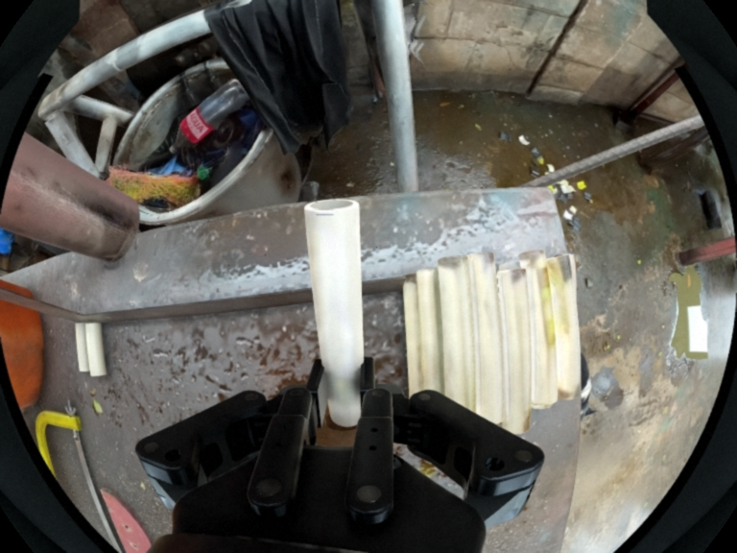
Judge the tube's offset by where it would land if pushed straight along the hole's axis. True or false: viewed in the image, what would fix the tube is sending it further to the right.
False

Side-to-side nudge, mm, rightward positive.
-2 mm

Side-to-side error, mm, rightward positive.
2 mm

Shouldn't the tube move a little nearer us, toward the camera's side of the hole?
No

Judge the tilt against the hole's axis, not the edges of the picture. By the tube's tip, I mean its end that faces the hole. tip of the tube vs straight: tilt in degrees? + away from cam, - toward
+21.8°

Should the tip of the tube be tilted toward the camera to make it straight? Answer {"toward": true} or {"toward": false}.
{"toward": true}

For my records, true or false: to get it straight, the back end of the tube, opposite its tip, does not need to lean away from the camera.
False
